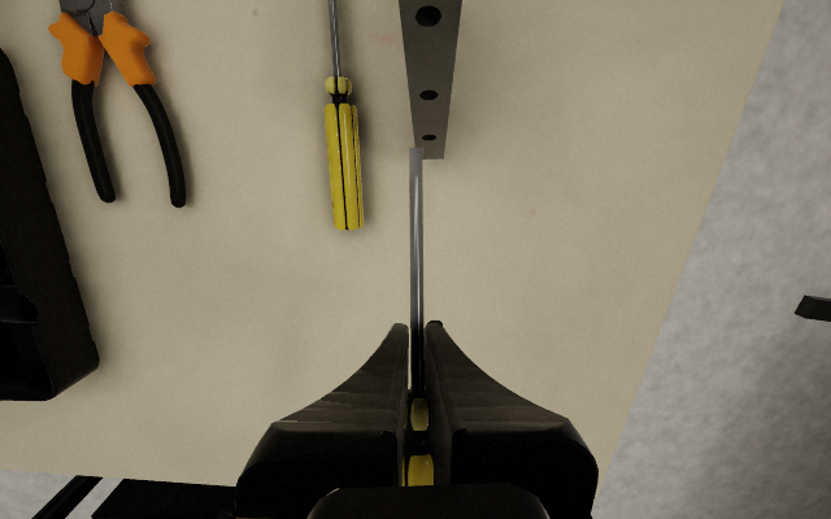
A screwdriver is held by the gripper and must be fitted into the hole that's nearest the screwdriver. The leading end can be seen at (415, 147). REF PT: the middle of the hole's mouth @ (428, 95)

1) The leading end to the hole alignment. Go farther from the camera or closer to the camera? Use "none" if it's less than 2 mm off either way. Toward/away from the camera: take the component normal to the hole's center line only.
Closer

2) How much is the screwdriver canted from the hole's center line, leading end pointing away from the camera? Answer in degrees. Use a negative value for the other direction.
-1.3

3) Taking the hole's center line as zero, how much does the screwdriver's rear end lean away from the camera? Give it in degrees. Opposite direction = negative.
+1.3

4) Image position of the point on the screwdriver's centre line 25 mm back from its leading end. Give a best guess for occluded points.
(416, 213)

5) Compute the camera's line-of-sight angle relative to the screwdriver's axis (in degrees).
68.9

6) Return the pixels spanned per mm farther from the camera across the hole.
1.6

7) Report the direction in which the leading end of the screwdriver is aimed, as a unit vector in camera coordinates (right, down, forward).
[-0.01, -1.00, 0.04]

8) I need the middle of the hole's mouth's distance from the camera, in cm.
13.3 cm

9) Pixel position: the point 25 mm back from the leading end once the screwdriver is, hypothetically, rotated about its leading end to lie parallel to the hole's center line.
(416, 213)

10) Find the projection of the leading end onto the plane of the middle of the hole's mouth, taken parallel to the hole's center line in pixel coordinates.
(415, 103)
